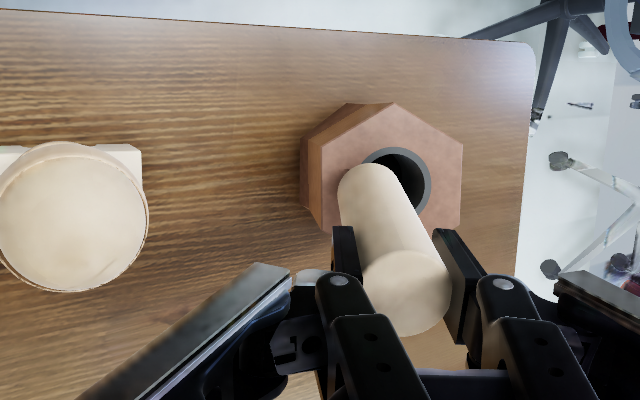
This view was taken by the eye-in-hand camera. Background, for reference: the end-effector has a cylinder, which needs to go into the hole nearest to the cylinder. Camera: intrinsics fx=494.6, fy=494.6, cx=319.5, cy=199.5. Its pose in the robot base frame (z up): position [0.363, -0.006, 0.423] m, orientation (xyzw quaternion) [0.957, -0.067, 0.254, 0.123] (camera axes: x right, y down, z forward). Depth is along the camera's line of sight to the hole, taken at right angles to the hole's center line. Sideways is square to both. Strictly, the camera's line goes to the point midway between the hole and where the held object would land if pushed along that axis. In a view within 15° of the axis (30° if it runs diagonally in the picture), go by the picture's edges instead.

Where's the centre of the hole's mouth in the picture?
(392, 187)
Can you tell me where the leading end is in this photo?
(368, 192)
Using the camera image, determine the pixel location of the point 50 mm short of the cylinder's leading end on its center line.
(384, 238)
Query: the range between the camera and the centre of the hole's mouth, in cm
23.7 cm
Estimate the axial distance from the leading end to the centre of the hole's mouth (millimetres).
4.3 mm
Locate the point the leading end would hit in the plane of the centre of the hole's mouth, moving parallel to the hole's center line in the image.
(366, 191)
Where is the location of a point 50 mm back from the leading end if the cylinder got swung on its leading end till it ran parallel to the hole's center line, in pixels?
(399, 214)
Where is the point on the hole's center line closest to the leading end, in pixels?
(395, 188)
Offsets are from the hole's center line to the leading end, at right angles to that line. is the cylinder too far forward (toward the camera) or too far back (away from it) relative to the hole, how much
too far forward, 9.7 mm
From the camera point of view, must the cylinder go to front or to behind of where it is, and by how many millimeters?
To behind, 9.7 mm
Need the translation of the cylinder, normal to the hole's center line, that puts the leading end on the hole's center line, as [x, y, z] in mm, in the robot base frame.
[11.6, 0.8, 4.8]
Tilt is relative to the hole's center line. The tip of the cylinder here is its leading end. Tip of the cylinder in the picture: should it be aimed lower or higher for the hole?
lower
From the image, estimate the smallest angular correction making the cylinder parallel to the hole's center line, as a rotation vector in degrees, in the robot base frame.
[-9, 7, -4]
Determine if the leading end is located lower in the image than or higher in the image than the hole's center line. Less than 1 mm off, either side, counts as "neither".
Lower
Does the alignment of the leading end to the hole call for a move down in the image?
No
